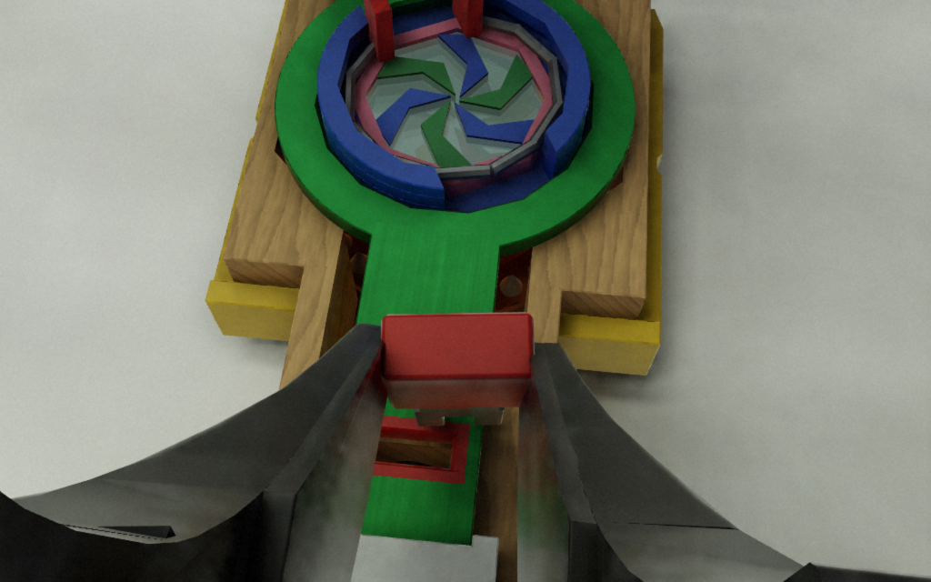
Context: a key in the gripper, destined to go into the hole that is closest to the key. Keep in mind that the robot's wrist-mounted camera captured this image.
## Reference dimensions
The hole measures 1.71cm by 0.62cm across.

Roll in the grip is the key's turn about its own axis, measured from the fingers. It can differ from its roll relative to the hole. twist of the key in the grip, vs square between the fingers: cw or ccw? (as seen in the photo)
ccw
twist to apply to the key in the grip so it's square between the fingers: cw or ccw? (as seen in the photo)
cw
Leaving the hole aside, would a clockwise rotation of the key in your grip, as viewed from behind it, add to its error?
No
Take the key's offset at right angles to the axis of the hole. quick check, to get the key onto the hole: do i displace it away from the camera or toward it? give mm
toward the camera, 5.2 mm
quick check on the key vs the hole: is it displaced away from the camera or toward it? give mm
away from the camera, 5.2 mm
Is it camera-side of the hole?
No.
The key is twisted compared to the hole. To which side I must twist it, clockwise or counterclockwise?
Clockwise
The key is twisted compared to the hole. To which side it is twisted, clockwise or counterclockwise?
Counterclockwise
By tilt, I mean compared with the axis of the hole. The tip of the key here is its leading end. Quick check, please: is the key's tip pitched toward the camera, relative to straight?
No
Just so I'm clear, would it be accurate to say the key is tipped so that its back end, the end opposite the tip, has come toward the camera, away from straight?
Yes
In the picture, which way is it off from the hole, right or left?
right
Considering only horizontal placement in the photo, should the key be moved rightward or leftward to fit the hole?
It should be moved leftward.
